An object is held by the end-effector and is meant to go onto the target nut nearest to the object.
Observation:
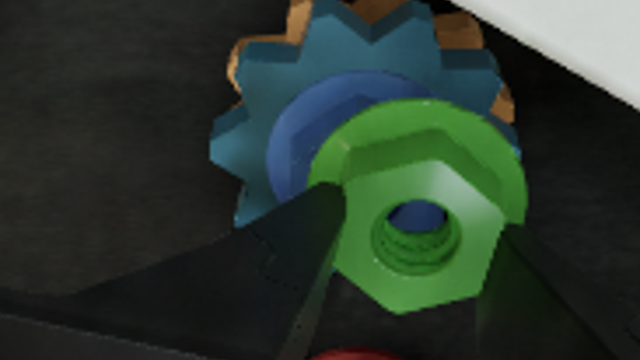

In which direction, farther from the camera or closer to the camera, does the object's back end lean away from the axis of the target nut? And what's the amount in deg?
1° closer
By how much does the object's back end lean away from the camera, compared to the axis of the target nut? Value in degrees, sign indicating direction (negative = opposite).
-1
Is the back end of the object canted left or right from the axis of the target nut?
Left
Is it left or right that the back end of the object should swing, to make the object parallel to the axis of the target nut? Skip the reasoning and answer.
Right
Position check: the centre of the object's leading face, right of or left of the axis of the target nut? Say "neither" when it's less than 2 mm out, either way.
Right
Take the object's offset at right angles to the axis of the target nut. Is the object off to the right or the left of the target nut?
It's off to the right.
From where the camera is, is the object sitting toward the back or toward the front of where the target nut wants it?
front
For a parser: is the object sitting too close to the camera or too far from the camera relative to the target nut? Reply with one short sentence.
It is too close to the camera.
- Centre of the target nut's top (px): x=366, y=197
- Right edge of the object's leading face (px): x=526, y=191
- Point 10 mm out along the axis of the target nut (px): x=367, y=231
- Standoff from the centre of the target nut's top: 6.3 mm
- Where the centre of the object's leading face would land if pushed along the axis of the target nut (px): x=414, y=173
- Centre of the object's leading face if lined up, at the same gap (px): x=367, y=218
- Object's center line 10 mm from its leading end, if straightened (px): x=419, y=230
